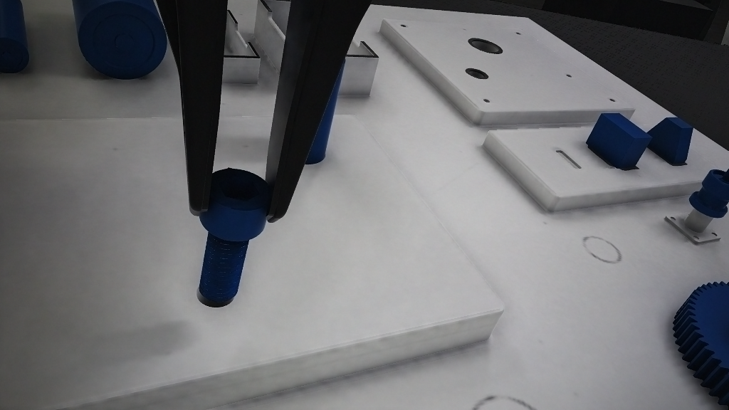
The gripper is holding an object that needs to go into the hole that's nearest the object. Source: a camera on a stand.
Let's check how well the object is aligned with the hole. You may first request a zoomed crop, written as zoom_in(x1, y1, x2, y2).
zoom_in(50, 70, 370, 390)
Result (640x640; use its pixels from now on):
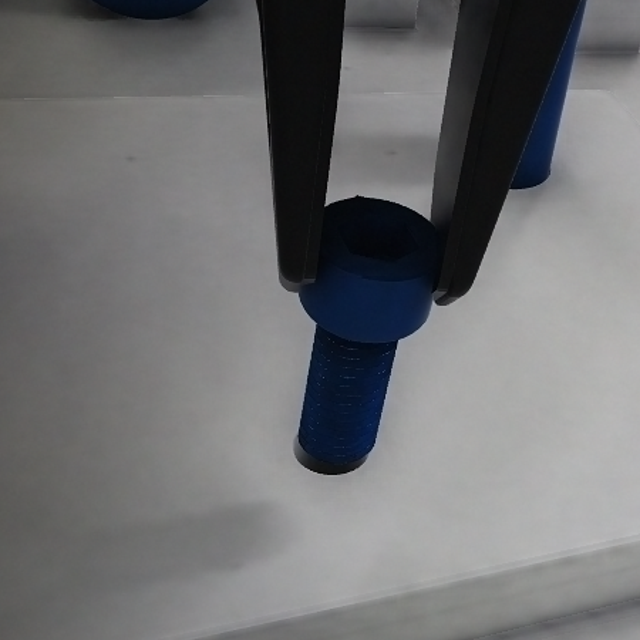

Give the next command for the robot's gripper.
Tilt the object's top 4° left, pivoting on its bottom. Move the object 10.4 mm to the far side. Then push it straight in.

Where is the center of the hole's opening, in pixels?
[331, 445]

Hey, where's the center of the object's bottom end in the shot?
[336, 438]

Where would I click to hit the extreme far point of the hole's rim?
[334, 419]

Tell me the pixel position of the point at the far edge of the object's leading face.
[339, 410]

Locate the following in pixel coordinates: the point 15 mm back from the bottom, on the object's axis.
[358, 337]

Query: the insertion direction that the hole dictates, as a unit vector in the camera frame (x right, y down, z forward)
[-0.23, 0.78, 0.58]

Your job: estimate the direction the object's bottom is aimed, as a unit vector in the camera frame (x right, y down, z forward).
[-0.30, 0.76, 0.58]

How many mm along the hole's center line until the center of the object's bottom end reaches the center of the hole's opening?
12.2 mm

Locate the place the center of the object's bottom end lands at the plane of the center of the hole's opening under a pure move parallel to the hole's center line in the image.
[328, 512]

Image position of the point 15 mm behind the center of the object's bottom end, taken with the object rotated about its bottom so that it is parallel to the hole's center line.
[348, 334]
